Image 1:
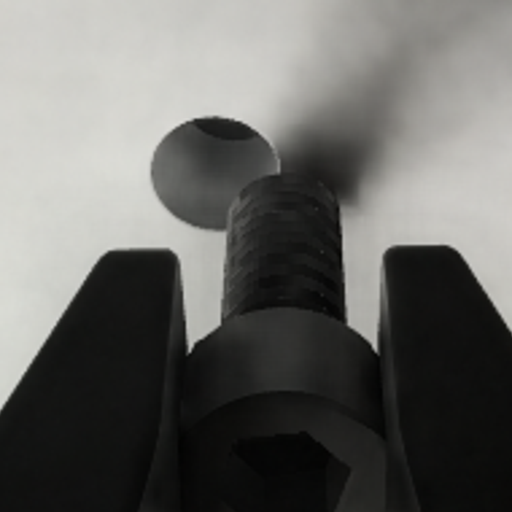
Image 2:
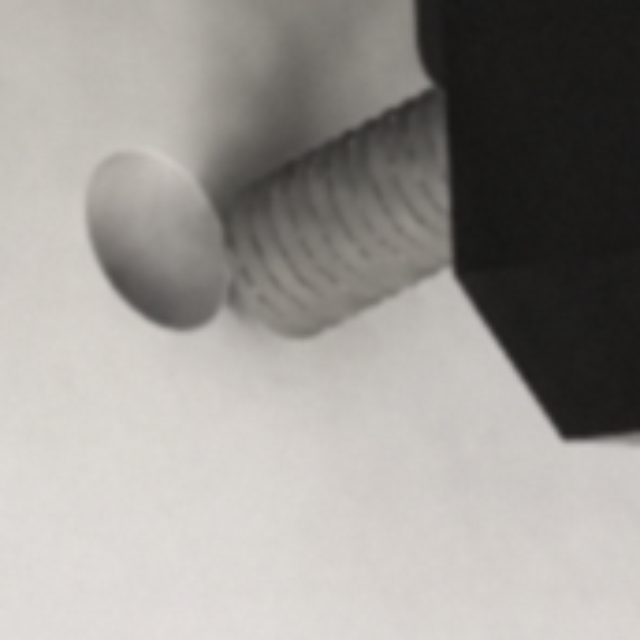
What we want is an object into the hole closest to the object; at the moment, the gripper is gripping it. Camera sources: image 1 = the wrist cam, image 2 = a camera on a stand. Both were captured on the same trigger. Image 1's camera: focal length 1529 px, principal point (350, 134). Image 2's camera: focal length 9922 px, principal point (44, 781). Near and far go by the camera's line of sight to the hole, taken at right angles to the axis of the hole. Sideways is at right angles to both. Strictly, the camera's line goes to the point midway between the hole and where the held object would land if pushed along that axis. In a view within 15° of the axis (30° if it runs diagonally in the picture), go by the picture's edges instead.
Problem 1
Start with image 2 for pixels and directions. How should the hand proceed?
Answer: Tilt the object's tail end 3° nearer to the camera, pivoting on its leading end. Move the object 0.004 m toward the top of the picture and 0.004 m nearer to the camera. Then slide it straight in.

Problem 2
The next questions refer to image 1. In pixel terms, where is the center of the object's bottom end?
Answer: (284, 218)

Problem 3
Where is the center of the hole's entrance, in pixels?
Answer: (215, 175)

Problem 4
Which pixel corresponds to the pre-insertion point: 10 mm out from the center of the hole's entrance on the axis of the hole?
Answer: (201, 249)

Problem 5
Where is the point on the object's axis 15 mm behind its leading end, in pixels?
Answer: (283, 341)

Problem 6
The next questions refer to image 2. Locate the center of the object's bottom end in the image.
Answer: (277, 262)

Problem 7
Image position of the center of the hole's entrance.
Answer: (159, 238)

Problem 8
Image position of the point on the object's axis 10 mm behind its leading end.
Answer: (428, 184)

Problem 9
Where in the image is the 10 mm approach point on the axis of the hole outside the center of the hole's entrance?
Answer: (302, 160)

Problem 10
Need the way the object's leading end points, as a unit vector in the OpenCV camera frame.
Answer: [-0.70, 0.33, 0.64]

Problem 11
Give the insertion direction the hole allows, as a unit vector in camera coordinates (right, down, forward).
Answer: [-0.66, 0.33, 0.67]

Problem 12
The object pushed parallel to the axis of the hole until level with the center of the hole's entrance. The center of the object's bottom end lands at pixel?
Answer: (243, 280)

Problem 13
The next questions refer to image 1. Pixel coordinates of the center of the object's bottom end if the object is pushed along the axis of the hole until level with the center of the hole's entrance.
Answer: (286, 200)
